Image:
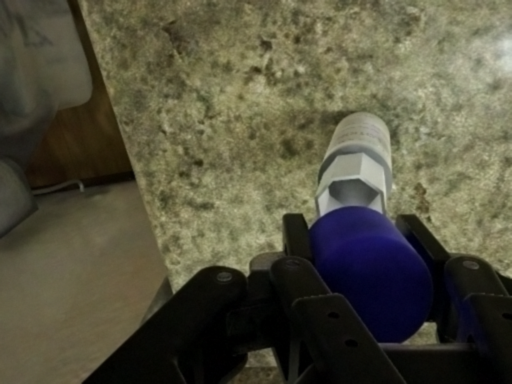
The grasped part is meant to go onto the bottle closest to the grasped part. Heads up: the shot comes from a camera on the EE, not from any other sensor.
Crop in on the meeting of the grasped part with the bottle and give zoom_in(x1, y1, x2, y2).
zoom_in(190, 130, 420, 360)
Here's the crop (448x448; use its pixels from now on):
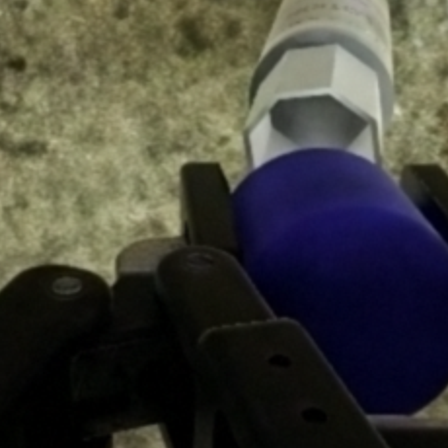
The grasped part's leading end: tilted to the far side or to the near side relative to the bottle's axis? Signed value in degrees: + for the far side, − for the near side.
7
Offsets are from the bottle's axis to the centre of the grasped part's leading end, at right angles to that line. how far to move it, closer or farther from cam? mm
closer, 4 mm
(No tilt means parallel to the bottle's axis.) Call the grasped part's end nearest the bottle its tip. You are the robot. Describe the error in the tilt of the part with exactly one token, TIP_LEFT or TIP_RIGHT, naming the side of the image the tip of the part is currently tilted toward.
TIP_LEFT
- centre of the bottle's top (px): (311, 152)
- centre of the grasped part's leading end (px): (314, 243)
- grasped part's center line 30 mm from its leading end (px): (353, 320)
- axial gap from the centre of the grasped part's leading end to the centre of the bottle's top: 33 mm
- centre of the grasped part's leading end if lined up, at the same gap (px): (300, 223)
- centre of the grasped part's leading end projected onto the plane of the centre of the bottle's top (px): (323, 169)
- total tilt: 15 deg
